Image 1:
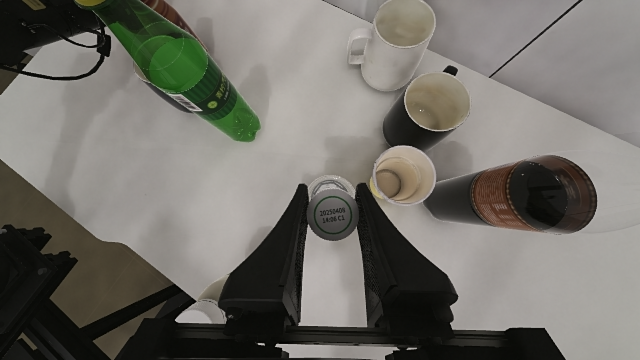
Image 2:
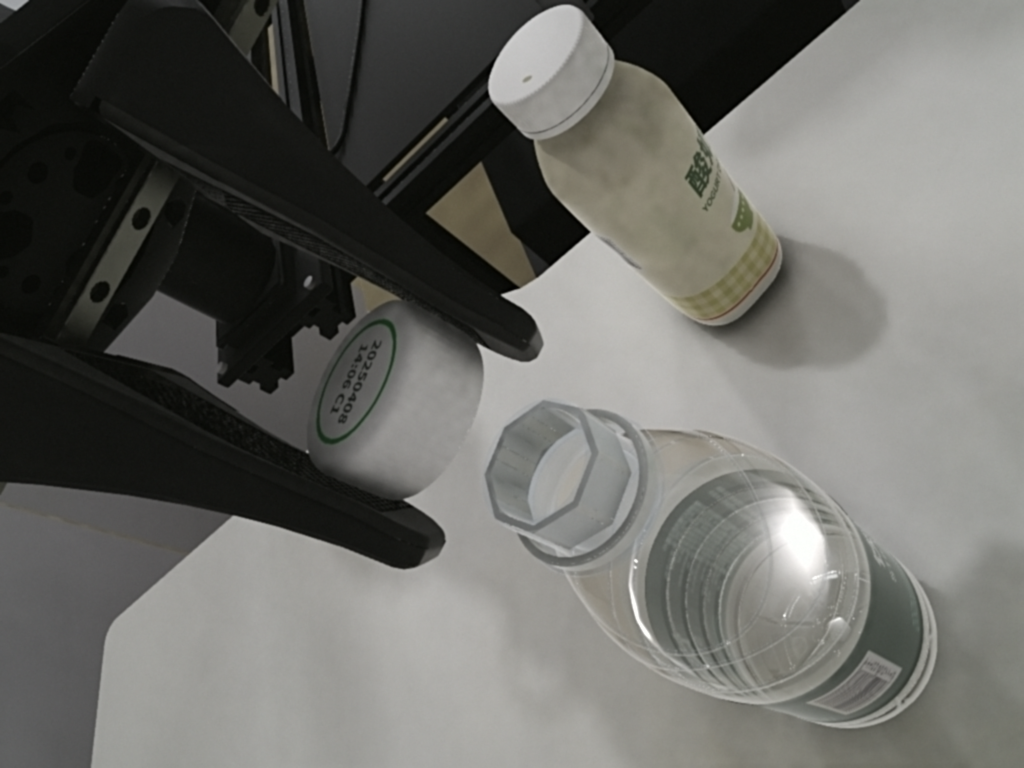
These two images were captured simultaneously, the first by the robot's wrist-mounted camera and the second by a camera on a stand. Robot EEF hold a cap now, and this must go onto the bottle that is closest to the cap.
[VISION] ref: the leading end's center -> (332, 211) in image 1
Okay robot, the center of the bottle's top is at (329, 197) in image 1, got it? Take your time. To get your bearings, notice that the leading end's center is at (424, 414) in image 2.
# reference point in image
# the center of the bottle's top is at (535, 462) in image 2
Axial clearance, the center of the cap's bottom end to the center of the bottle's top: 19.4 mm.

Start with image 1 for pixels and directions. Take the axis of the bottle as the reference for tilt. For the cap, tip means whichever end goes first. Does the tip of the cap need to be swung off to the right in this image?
Yes.
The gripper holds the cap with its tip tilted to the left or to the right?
The tip is tilted to the left.
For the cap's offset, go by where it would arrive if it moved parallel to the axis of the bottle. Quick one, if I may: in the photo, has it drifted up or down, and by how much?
Down, 10.0 mm
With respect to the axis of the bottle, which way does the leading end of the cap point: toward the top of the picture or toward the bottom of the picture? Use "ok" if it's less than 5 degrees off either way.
up
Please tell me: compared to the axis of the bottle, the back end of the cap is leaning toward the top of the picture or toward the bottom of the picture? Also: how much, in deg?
down, 9 degrees
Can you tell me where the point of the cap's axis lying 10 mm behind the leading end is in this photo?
(332, 213)
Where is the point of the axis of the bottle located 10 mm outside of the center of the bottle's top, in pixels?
(329, 196)
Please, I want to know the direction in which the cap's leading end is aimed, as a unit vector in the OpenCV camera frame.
[0.03, 0.00, 1.00]
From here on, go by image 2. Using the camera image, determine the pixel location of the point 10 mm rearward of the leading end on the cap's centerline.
(376, 390)
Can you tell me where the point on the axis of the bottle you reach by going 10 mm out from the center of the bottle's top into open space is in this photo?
(500, 443)
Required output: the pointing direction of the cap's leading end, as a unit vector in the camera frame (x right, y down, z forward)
[0.72, 0.41, 0.55]
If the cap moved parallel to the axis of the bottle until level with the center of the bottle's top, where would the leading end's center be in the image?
(496, 452)
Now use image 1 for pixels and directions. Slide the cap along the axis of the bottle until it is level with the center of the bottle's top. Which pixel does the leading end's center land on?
(332, 210)
